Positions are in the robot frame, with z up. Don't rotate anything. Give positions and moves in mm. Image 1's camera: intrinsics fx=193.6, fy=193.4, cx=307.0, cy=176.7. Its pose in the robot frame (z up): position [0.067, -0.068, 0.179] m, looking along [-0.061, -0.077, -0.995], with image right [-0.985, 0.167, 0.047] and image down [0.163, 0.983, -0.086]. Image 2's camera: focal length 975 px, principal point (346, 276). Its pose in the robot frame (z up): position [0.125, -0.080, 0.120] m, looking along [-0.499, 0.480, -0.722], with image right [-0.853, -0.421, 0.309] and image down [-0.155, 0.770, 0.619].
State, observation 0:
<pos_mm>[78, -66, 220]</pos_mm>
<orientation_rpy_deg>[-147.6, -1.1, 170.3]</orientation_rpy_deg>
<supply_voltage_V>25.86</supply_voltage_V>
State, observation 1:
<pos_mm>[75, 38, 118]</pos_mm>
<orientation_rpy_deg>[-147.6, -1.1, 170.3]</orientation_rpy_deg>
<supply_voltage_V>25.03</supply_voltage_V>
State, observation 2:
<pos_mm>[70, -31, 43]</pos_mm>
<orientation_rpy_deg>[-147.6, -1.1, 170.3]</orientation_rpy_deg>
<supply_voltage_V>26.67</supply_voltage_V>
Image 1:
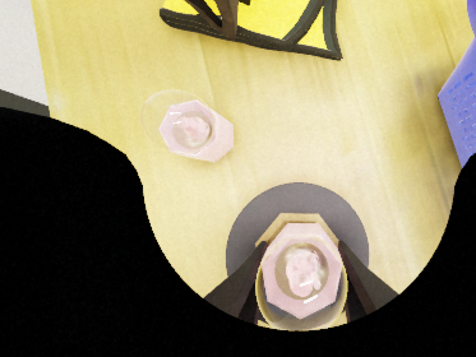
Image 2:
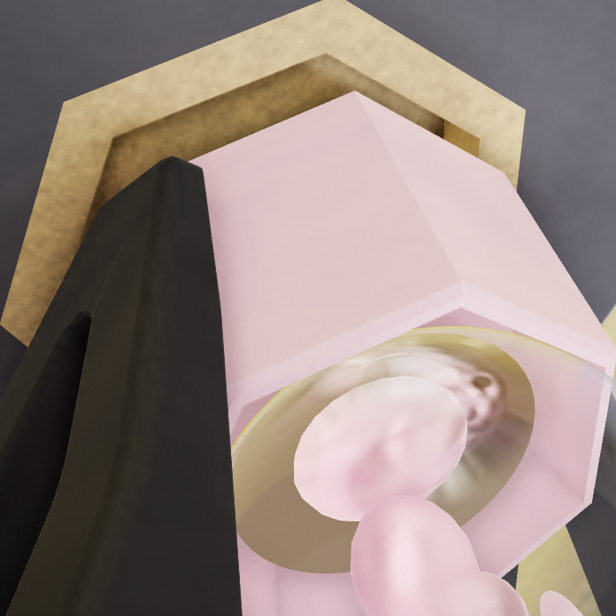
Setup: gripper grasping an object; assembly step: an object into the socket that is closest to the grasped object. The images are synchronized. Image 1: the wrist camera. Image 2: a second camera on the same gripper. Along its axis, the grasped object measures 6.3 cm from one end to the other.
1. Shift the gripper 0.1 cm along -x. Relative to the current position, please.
[-1, 0, 0]
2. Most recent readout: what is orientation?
[-147.6, -1.1, 170.3]
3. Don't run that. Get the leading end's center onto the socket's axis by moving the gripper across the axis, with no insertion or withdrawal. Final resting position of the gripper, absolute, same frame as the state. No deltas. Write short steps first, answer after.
Now at [70, -31, 43]
Move by [3, -1, 0]
x: 70 + 3 = 73
y: -31 - 1 = -32
z: 43 + 0 = 43
So: [73, -32, 43]
